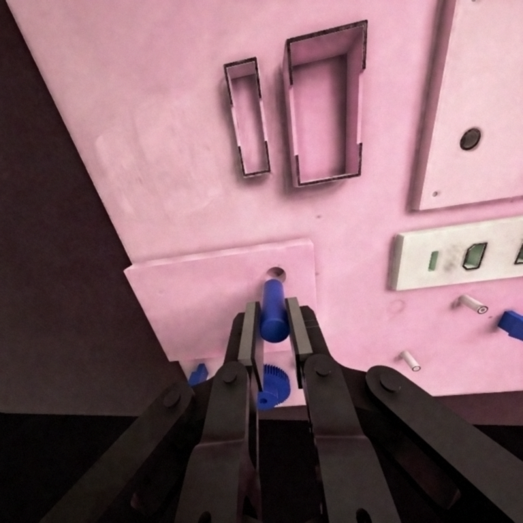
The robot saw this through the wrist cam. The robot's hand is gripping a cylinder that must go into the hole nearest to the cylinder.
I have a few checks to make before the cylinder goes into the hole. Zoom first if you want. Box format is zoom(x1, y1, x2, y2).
zoom(220, 240, 320, 340)
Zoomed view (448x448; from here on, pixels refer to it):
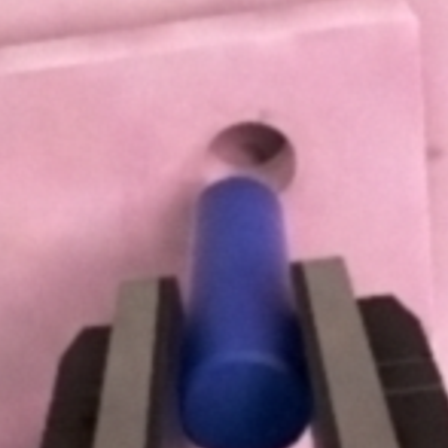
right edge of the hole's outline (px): [296, 161]
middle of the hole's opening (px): [249, 165]
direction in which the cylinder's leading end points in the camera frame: [0.05, -0.32, 0.95]
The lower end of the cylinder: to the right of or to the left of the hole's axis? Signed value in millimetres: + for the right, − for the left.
-2.7
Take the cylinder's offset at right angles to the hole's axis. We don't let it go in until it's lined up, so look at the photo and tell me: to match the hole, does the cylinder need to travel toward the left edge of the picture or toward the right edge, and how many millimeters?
Toward the right edge, 2.7 mm
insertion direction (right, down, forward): [0.03, -0.39, 0.92]
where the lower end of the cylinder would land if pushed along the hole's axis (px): [236, 194]
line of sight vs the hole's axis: 28 degrees
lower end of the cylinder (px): [238, 216]
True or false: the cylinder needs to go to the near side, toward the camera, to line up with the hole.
True
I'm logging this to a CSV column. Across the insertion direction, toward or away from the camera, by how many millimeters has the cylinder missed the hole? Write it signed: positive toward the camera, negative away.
-5.6
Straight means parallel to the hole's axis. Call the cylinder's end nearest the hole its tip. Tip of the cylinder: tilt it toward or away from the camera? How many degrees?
Toward, 5°
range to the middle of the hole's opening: 14.4 cm
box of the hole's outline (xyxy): [204, 123, 296, 205]
